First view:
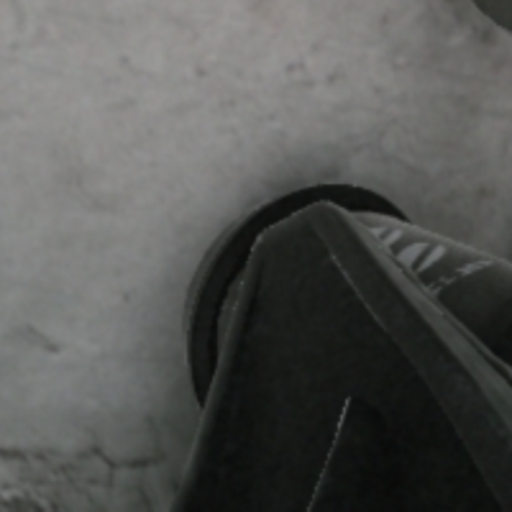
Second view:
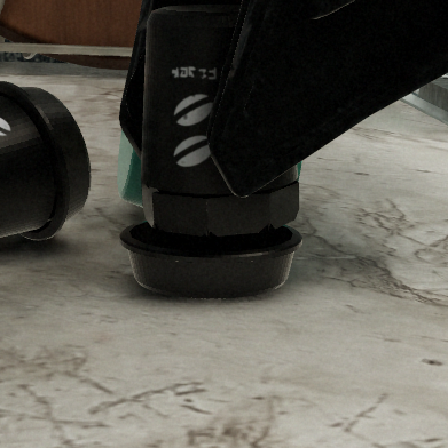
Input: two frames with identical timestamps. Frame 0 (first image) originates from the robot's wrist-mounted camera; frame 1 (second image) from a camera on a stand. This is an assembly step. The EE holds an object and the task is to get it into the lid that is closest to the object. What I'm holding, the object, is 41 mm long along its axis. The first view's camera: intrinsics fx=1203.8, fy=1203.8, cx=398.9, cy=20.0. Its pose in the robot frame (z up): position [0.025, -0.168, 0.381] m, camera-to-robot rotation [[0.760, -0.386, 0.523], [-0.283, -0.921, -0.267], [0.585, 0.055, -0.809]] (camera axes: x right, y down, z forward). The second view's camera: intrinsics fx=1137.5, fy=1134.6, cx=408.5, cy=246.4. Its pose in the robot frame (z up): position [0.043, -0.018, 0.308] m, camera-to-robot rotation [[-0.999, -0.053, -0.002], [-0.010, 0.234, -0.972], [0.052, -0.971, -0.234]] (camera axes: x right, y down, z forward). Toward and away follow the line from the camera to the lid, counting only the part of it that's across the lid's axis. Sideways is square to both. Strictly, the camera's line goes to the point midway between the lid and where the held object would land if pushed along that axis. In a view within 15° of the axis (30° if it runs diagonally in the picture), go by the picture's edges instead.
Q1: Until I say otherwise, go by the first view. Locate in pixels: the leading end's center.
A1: (322, 331)

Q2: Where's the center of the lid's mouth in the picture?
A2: (323, 328)

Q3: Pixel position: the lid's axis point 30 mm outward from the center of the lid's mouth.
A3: (474, 402)

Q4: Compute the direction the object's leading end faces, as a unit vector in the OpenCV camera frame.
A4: [-0.60, 0.00, 0.80]

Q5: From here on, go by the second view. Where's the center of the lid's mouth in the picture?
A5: (212, 232)

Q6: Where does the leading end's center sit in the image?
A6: (221, 216)

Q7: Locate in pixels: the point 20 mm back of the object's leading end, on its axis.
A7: (217, 117)

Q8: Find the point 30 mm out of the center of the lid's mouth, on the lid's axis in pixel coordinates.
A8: (214, 84)

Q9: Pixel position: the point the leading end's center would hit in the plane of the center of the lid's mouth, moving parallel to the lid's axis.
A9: (220, 235)

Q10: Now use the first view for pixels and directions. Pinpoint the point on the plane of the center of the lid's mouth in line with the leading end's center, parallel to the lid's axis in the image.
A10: (306, 323)

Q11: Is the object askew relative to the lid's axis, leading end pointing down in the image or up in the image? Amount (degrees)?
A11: Down, 3.1°

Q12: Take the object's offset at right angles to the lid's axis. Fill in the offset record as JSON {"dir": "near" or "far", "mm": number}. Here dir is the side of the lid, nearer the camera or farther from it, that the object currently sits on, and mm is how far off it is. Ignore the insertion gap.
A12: {"dir": "near", "mm": 3}

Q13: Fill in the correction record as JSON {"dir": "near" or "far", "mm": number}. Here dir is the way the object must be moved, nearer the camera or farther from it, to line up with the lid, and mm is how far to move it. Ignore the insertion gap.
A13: {"dir": "far", "mm": 3}
